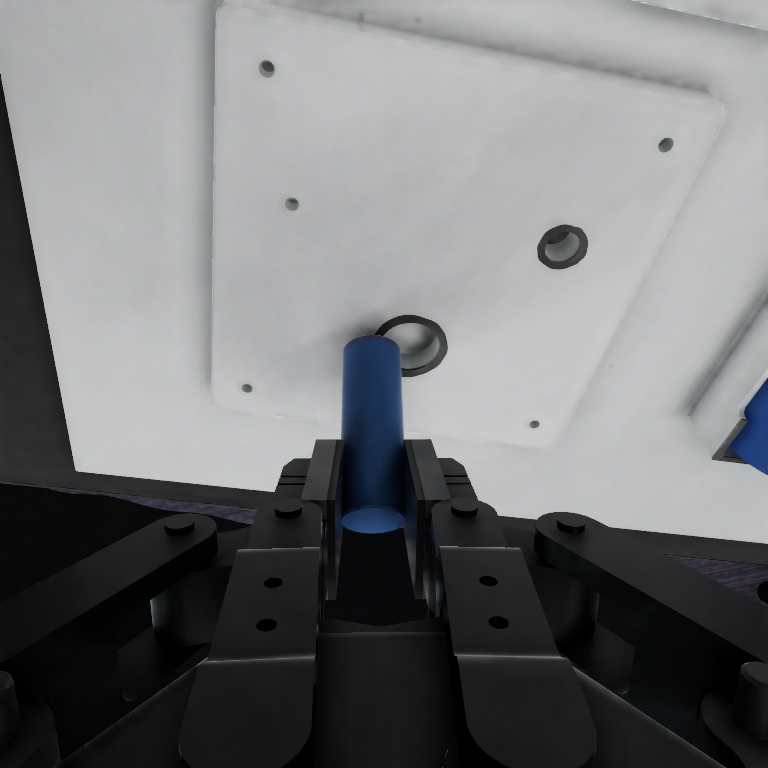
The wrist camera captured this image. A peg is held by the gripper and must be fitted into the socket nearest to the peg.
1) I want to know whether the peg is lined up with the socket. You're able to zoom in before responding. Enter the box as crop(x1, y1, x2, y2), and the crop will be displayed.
crop(140, 260, 490, 610)
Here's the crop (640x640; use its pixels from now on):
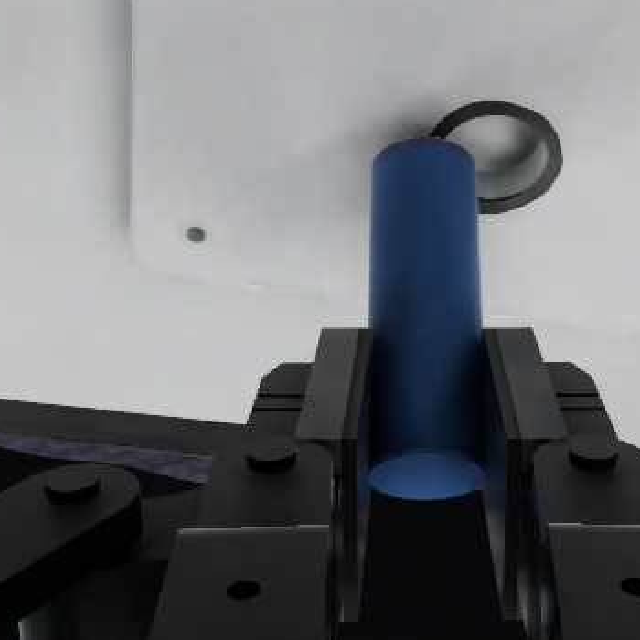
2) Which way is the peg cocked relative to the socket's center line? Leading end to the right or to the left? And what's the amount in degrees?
0°
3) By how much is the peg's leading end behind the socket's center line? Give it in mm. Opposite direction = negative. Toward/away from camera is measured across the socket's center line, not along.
-2.2
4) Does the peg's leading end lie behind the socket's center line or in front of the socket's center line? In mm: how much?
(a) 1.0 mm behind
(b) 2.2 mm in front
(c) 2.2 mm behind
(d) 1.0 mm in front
b
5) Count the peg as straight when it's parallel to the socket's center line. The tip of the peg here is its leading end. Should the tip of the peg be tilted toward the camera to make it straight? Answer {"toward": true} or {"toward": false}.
{"toward": false}
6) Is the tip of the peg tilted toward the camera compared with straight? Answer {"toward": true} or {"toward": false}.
{"toward": true}
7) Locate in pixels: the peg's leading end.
(423, 167)
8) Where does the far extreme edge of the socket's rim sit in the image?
(493, 202)
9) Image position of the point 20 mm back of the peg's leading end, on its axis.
(424, 279)
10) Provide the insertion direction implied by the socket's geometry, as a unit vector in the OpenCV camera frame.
[-0.02, -0.65, 0.76]
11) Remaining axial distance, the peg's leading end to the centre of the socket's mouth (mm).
4.0 mm
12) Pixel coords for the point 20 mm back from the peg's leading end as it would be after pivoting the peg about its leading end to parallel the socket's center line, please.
(424, 255)
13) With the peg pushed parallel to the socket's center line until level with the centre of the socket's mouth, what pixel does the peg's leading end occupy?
(423, 151)
